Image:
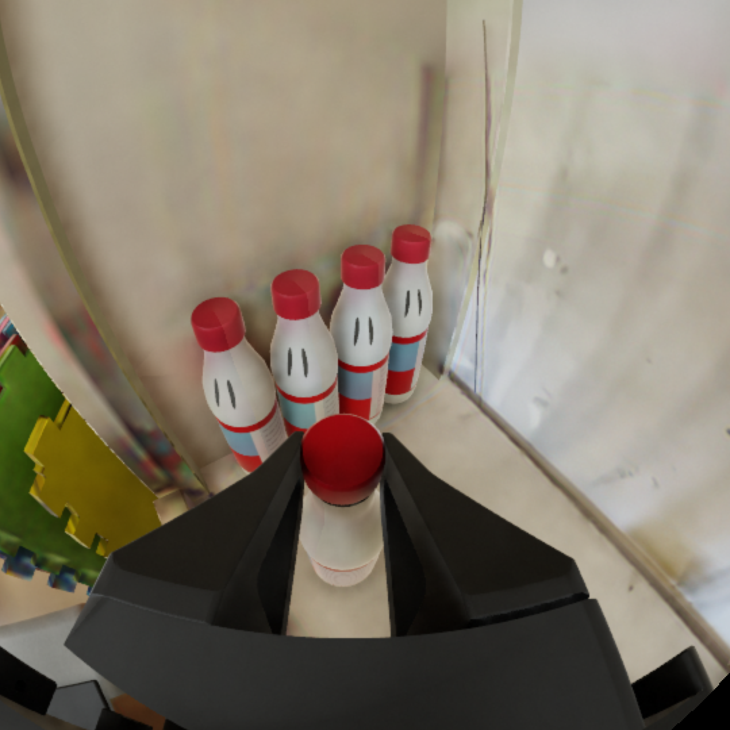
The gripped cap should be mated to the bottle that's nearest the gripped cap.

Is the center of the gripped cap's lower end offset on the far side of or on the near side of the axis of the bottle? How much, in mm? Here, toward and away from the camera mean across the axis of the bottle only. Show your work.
Leading end at (342, 466), bottle at (343, 476)
Gap along the axis ≈ 2.7 mm
Pushed straight on, it lands at (342, 470)
Its miss has a component of 5.9 px to the far side
Scale that way ≈ 2.83 px/mm
Offset = 5.9 / 2.83 = 2.1 mm
Final answer: 2.1 mm to the far side
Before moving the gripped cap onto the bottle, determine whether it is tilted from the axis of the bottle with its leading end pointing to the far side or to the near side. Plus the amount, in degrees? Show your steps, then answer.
Leading end at (342, 466)
10 mm back along its center line: (342, 455)
If it were straight, that would be at (342, 452)
The difference has a component of 2.7 px to the near side
At about 3.04 px/mm, that's 2.7 / 3.04 = 0.9 mm
Its back end leans asin(0.9 / 10) = 5° that way, so its leading end points to the far side
Final answer: 5° to the far side
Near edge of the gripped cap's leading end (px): (342, 505)
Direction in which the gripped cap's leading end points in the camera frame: [0.03, 0.68, 0.73]
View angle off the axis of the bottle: 23°
